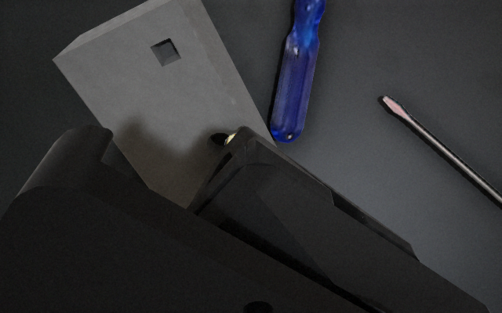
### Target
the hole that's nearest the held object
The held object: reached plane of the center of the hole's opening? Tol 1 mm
Yes
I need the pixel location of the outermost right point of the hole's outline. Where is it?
(235, 147)
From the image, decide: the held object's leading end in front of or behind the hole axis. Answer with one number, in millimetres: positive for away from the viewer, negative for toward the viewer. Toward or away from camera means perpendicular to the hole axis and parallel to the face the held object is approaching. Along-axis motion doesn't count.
-3
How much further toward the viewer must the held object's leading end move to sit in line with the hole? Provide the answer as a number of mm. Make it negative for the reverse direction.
-3
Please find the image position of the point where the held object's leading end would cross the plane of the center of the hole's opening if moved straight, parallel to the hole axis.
(237, 141)
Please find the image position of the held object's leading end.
(237, 142)
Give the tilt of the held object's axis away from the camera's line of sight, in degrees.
29°
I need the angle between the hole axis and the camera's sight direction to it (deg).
34°
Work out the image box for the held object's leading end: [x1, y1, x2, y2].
[224, 131, 250, 154]
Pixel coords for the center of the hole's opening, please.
(221, 145)
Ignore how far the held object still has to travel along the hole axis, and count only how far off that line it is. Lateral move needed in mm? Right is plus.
-6 mm
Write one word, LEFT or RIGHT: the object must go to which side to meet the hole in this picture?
LEFT
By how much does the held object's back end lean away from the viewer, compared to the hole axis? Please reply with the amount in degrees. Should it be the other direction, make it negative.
-6
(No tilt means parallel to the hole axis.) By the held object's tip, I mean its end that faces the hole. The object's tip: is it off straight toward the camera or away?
Away, by 6°.
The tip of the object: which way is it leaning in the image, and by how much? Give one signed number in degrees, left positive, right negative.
8°
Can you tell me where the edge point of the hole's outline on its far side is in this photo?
(219, 156)
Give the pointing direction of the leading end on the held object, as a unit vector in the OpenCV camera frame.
[-0.10, -0.50, 0.86]
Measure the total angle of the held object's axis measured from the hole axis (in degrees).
10°
